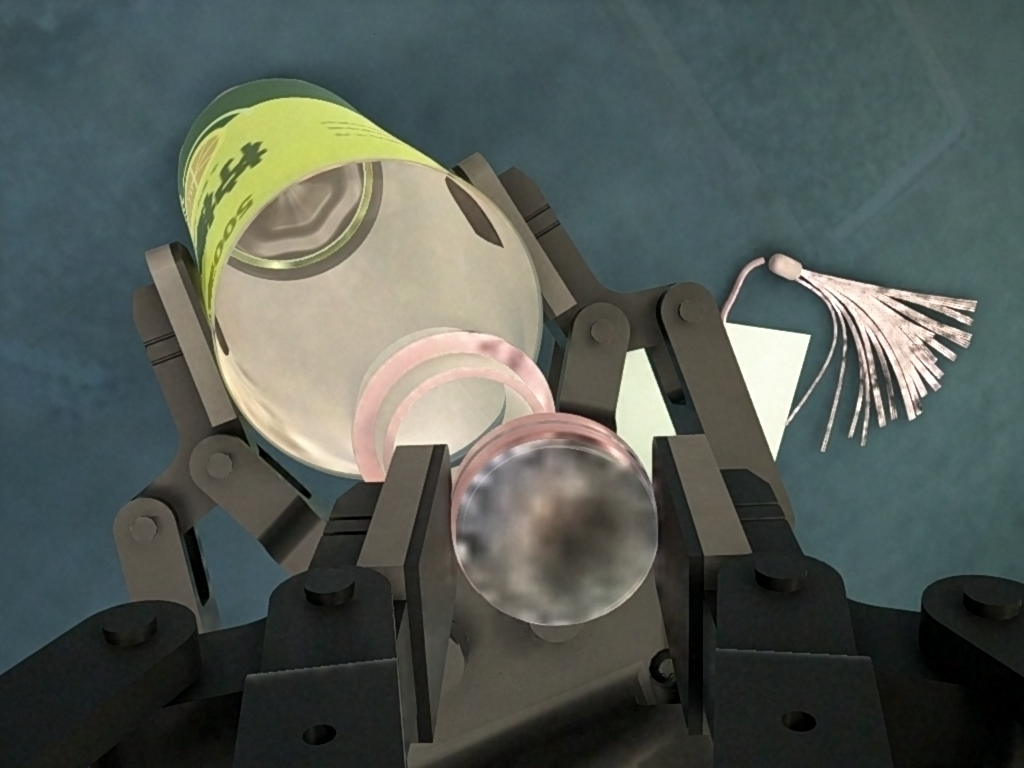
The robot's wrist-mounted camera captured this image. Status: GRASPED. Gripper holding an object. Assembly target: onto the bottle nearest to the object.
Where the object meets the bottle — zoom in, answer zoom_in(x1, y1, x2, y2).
zoom_in(320, 220, 830, 730)
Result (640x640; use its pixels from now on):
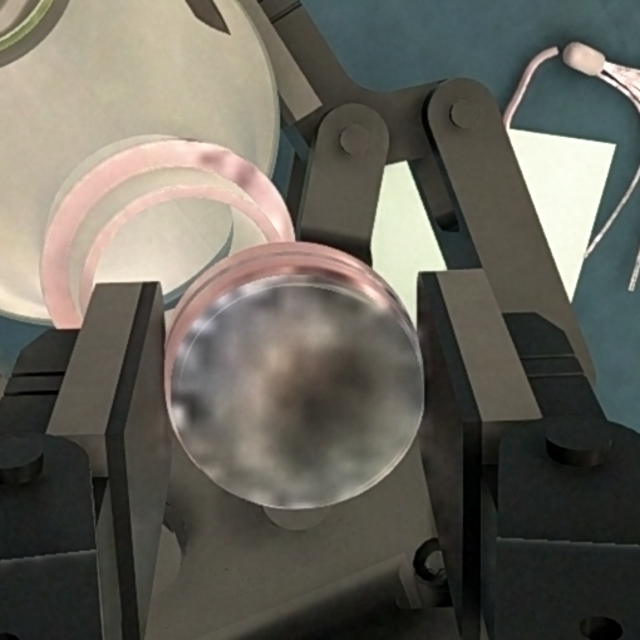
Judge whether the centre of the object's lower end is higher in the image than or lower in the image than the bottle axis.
Lower
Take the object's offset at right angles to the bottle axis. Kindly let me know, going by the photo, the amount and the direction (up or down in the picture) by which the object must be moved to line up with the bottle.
Up, 5.2 mm
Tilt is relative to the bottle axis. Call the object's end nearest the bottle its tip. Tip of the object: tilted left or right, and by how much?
Right by 16°
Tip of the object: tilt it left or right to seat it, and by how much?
Left by 16°
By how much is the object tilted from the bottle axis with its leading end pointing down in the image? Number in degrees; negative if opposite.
3
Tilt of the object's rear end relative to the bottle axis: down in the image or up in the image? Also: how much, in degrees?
Up, 3°
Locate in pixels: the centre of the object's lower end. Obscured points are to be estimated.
(290, 363)
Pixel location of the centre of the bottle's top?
(186, 287)
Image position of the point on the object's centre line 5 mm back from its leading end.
(291, 381)
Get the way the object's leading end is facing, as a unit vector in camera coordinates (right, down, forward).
[0.03, -0.28, 0.96]
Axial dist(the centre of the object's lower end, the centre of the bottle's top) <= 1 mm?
No
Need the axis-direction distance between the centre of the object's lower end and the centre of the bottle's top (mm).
12.1 mm
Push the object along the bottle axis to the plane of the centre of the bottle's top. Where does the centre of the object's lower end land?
(262, 321)
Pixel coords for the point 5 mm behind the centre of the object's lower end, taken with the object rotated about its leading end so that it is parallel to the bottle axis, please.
(303, 382)
